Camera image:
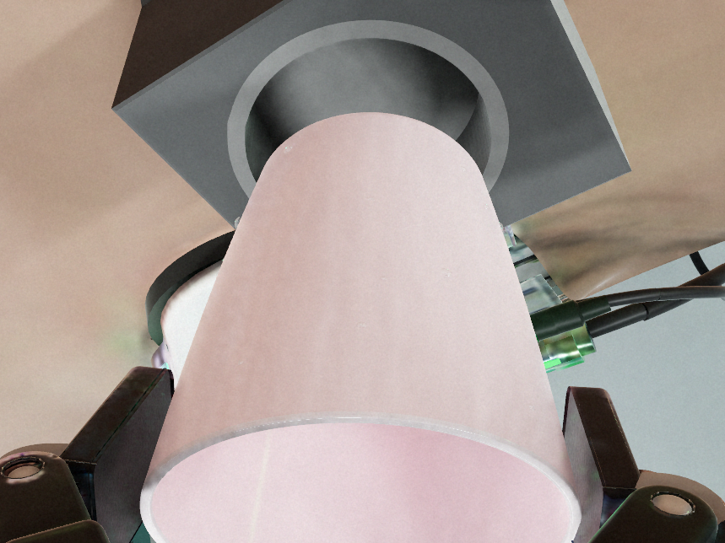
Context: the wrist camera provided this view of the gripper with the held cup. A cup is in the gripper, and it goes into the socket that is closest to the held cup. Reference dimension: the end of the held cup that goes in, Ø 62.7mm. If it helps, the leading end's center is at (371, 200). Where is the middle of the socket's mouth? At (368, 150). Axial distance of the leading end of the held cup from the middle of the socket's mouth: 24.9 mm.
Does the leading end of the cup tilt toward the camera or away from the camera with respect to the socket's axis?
Toward
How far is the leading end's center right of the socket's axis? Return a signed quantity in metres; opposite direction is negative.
0.0003
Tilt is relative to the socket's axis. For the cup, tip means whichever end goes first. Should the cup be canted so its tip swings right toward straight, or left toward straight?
Left
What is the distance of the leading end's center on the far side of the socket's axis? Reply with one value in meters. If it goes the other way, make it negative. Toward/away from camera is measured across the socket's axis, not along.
-0.0044
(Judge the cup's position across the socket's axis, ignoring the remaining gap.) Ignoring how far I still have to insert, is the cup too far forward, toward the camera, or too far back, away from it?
It's too far forward.
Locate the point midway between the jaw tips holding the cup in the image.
(373, 407)
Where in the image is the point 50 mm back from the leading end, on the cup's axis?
(365, 371)
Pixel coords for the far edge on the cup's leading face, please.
(375, 275)
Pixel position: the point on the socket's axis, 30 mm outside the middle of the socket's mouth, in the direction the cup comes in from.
(371, 228)
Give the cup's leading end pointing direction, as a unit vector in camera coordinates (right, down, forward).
[0.03, -0.78, 0.62]
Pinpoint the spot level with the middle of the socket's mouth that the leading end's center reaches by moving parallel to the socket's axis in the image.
(369, 136)
